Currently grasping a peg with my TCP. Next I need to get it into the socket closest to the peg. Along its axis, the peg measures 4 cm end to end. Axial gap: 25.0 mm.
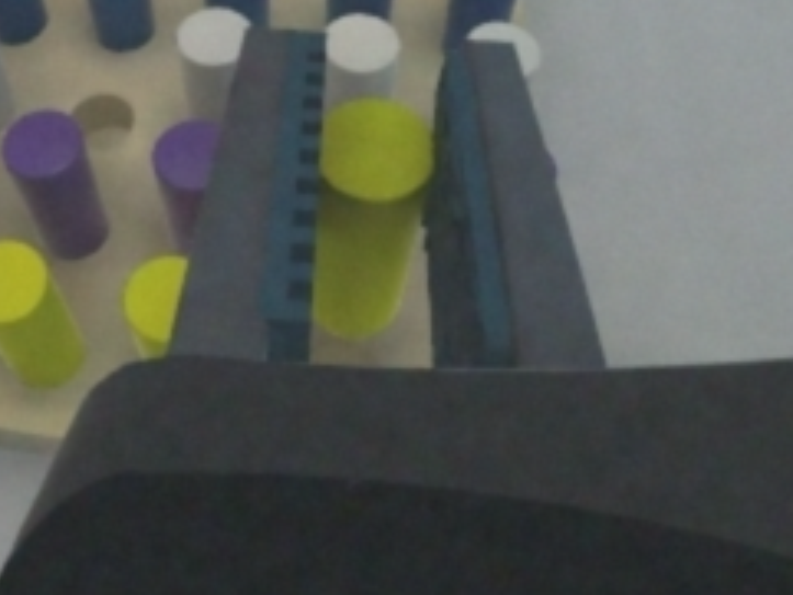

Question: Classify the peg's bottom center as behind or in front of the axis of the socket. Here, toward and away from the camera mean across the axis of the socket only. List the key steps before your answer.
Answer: Bottom at [352, 295], socket at [341, 377]
Gap along the axis ≈ 25.0 mm
Pushed straight in, it lands at [344, 355]
Its miss has a component of 21.5 px away from the viewer
Scale that way ≈ 5.23 px/mm
Offset = 21.5 / 5.23 = 4.1 mm
So: Behind
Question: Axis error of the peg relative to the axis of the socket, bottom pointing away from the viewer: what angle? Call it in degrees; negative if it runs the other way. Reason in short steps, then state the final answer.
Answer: Bottom at [352, 295]
30 mm back along its center line: [367, 193]
If it were straight, that would be at [367, 191]
The difference has a component of 1.8 px toward the viewer
At about 6.83 px/mm, that's 1.8 / 6.83 = 0.3 mm
Its tail end leans asin(0.3 / 30) = 1° that way, so its bottom points away from the viewer
So: 1
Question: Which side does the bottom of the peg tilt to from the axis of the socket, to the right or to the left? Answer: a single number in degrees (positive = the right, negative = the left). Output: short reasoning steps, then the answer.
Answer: Bottom at [352, 295]
30 mm back along its center line: [367, 193]
If it were straight, that would be at [367, 191]
The difference has a component of 1.1 px to the right
At about 8.14 px/mm, that's 1.1 / 8.14 = 0.1 mm
Its tail end leans asin(0.1 / 30) = 0° that way
So: 0
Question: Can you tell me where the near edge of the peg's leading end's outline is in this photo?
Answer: [346, 339]
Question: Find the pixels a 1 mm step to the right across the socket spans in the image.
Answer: 5.8
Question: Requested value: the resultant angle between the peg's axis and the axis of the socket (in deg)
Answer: 1°
